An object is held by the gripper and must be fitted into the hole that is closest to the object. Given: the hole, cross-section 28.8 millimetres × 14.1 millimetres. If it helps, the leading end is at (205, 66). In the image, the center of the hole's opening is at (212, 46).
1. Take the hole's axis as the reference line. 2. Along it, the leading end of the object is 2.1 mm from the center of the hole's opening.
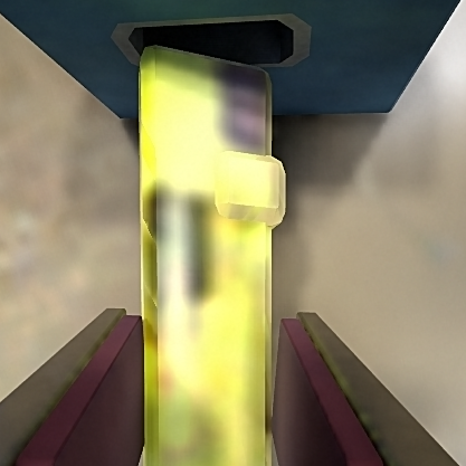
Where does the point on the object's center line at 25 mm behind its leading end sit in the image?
(206, 202)

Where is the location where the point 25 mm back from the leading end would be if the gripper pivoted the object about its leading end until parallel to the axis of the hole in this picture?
(203, 209)

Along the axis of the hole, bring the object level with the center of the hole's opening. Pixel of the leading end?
(206, 53)

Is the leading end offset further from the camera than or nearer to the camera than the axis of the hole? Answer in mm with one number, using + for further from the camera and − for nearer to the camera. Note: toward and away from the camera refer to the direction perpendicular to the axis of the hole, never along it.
2.4

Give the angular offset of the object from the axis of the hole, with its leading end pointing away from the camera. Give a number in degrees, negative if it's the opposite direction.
12

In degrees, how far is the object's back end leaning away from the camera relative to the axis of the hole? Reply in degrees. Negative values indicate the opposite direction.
-12

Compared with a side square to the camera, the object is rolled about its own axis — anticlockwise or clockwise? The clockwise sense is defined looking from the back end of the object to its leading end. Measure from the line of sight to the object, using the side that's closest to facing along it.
Clockwise

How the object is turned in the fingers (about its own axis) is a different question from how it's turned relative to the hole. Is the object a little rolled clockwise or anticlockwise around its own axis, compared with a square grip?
Clockwise

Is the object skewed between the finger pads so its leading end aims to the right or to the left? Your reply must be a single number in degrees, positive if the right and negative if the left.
-1

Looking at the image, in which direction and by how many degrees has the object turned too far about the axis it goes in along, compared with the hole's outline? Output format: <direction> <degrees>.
clockwise 25

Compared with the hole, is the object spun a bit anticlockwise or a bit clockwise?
clockwise
